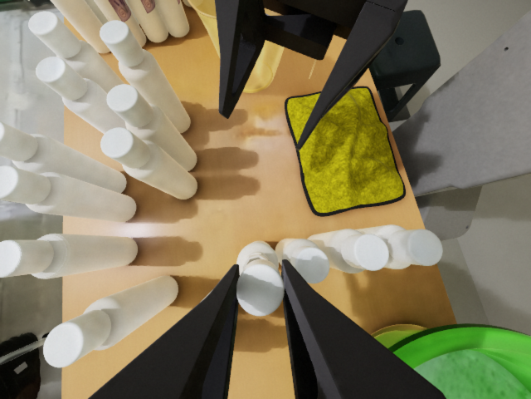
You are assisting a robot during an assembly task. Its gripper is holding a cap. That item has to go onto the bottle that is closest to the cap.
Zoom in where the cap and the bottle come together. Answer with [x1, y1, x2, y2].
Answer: [220, 230, 320, 330]
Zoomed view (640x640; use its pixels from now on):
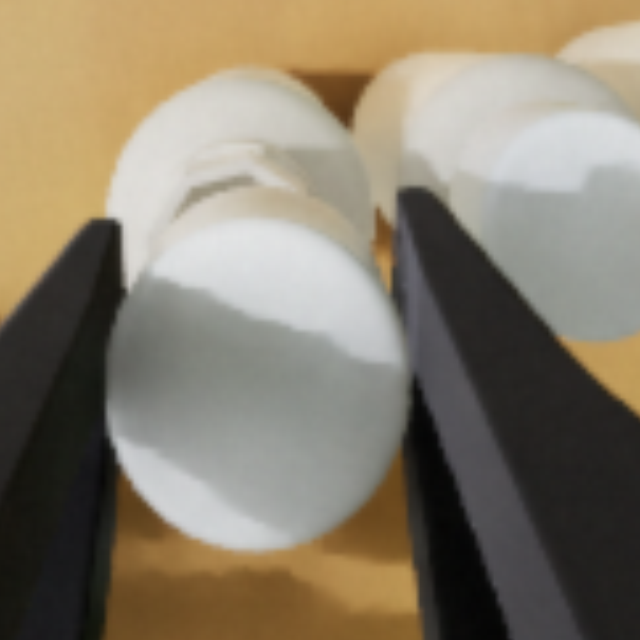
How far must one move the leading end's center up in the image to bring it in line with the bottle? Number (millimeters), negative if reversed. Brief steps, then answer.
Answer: Leading end at (260, 321), bottle at (235, 252)
Gap along the axis ≈ 17.1 mm
Pushed straight on, it lands at (261, 287)
Its miss has a component of 34.9 px down in the image
Scale that way ≈ 9.59 px/mm
Offset = 34.9 / 9.59 = 3.6 mm
So: 3.6
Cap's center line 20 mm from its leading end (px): (258, 374)
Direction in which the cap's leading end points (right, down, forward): [-0.01, 0.20, 0.98]
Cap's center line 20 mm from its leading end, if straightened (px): (259, 375)
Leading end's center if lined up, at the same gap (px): (230, 281)
